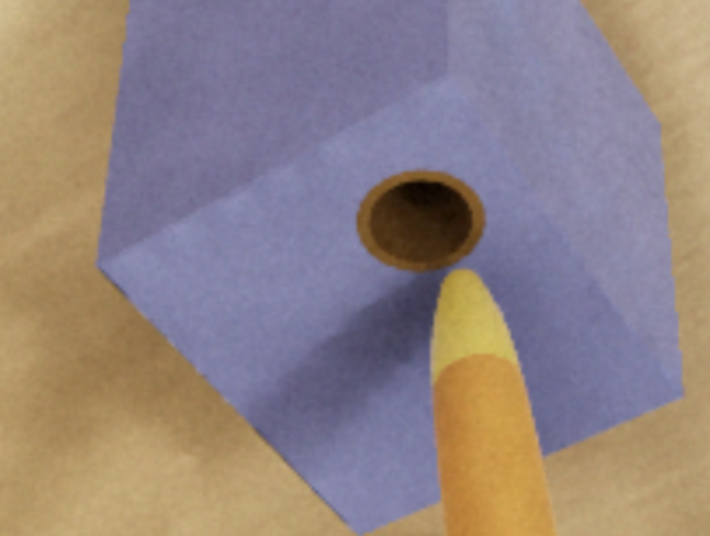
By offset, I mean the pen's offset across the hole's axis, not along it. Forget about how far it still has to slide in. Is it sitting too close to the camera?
No

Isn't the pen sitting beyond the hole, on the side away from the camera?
Yes

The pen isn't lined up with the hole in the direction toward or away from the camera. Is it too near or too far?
Too far

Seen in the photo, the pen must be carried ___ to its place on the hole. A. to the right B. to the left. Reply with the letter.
B

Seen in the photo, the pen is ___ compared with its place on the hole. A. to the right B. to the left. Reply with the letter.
A

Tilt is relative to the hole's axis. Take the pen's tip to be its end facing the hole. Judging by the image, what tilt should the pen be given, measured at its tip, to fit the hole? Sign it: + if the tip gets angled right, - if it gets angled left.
5°
